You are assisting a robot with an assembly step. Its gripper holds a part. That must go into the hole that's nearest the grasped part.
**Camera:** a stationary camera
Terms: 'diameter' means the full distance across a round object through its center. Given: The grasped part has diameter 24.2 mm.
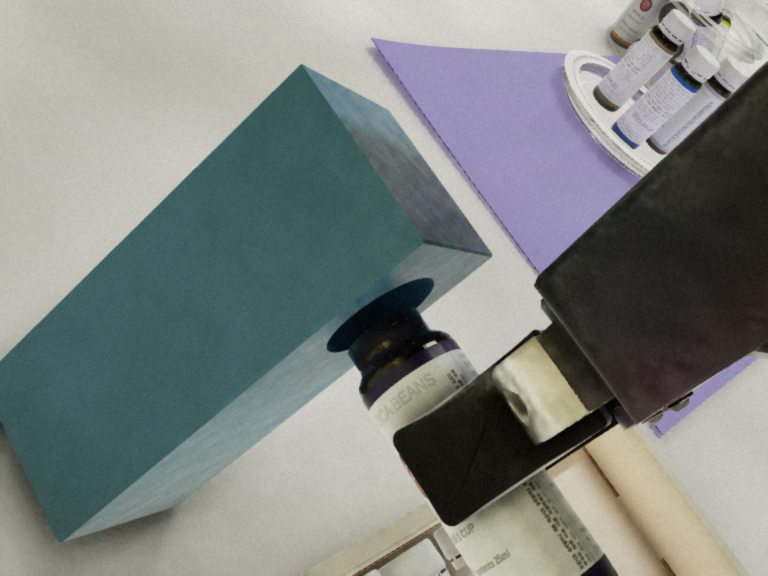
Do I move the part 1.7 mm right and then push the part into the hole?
Yes. It's already straight, so go ahead.
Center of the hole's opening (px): [381, 316]
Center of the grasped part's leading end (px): [382, 332]
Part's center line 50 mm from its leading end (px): [515, 528]
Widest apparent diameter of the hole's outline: 126 px
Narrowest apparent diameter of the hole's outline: 32 px
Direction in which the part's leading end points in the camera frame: [-0.54, -0.79, 0.29]
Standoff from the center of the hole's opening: 3.0 mm
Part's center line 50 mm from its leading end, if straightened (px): [511, 530]
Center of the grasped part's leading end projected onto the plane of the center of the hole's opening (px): [375, 321]
